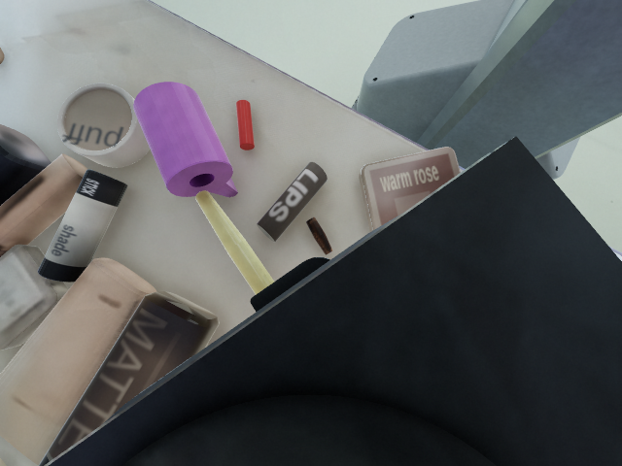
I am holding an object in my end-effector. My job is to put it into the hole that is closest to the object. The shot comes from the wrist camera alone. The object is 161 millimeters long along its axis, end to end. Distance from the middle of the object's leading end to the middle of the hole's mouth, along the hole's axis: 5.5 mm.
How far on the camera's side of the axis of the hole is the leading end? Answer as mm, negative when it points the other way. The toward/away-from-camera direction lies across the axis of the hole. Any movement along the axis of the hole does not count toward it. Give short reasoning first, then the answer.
Leading end at (201, 193), hole at (202, 180)
Gap along the axis ≈ 5.5 mm
Pushed straight in, it lands at (196, 184)
Its miss has a component of 1.9 px further from the camera
Scale that way ≈ 0.97 px/mm
Offset = 1.9 / 0.97 = 2.0 mm
So: -2.0
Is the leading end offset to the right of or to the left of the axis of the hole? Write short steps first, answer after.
Leading end at (201, 193), hole at (202, 180)
Gap along the axis ≈ 5.5 mm
Pushed straight in, it lands at (196, 184)
Its miss has a component of 6.5 px to the left
Scale that way ≈ 2.13 px/mm
Offset = 6.5 / 2.13 = 3.1 mm
So: Left
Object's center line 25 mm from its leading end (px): (229, 234)
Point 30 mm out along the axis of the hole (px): (226, 234)
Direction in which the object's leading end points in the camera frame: [-0.59, -0.80, 0.09]
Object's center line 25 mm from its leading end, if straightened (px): (220, 238)
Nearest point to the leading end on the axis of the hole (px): (206, 190)
